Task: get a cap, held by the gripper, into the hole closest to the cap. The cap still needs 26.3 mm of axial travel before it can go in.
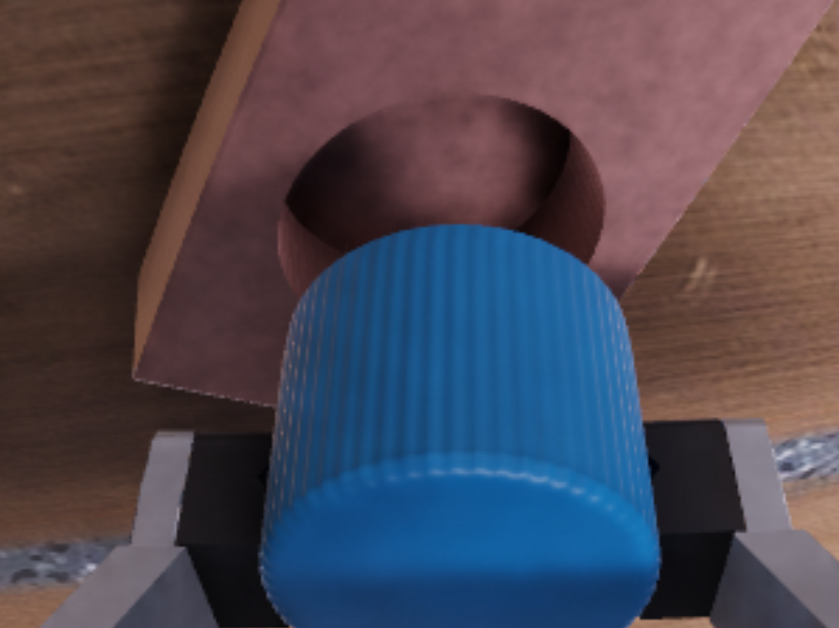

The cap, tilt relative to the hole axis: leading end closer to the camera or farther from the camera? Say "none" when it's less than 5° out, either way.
none
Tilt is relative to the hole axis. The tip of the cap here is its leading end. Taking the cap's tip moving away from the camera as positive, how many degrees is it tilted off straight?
3.3°
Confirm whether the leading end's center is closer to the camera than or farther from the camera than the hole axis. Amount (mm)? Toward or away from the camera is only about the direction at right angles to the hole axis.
2.6 mm closer
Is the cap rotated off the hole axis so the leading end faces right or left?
right
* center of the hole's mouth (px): (444, 233)
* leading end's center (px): (458, 360)
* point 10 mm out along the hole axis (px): (455, 281)
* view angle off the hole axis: 40.8°
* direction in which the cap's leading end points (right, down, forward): [-0.05, -0.68, 0.73]
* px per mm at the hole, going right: 7.2
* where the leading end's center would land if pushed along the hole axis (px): (426, 223)
